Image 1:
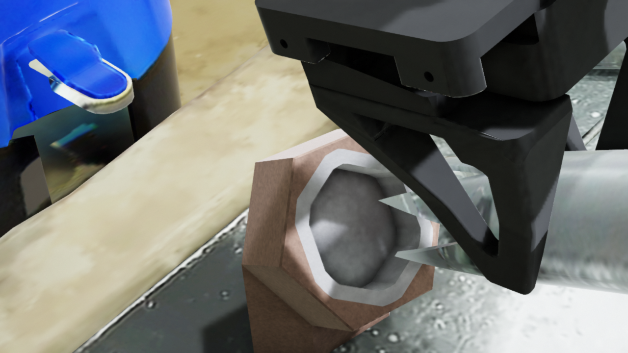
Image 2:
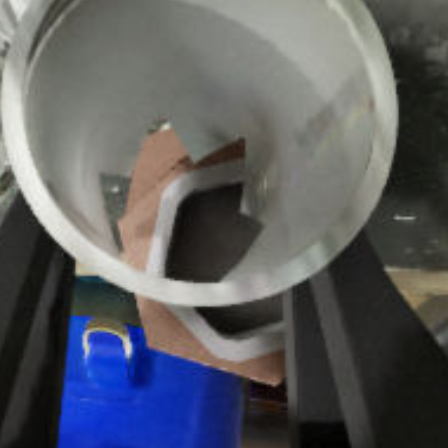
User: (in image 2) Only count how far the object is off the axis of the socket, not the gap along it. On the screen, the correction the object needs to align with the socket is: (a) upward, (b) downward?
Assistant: (b) downward
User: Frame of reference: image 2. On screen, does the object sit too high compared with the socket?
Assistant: Yes
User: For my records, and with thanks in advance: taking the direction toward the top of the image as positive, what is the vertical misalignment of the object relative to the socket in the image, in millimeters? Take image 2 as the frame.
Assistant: +7.5 mm
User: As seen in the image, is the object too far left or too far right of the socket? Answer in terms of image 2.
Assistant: Too far left
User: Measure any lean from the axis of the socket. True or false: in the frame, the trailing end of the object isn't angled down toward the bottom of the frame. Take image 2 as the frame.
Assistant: True
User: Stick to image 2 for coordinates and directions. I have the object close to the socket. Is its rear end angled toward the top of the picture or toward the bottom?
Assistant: Top
